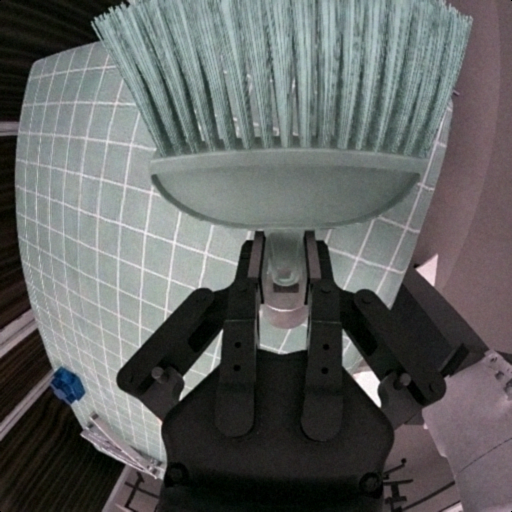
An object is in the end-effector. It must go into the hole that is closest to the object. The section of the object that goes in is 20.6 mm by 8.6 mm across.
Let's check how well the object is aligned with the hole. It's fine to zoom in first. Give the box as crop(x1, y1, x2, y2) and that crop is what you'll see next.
crop(230, 190, 350, 310)
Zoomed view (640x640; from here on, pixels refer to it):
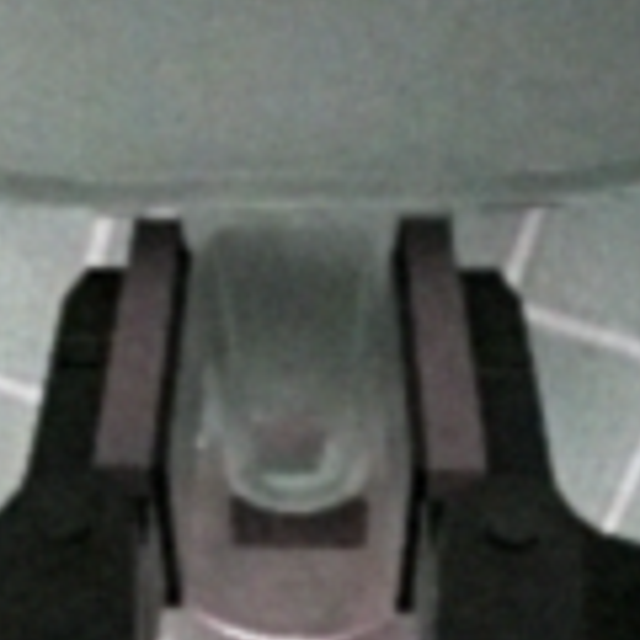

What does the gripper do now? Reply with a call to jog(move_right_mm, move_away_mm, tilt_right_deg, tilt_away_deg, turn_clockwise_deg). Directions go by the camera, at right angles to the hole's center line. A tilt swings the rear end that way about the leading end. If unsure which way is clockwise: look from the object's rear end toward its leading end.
jog(0.3, -3.5, 0, 15, 1)
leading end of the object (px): (295, 490)
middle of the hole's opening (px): (297, 521)
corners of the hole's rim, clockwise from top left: (229, 494), (369, 496), (369, 549), (224, 546)
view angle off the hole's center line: 36.4°
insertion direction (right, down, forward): [0.10, 0.69, 0.72]
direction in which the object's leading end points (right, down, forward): [0.11, 0.48, 0.87]
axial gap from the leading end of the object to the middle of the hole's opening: 3.3 mm
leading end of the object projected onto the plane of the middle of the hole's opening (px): (295, 503)
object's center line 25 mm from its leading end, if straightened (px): (292, 379)
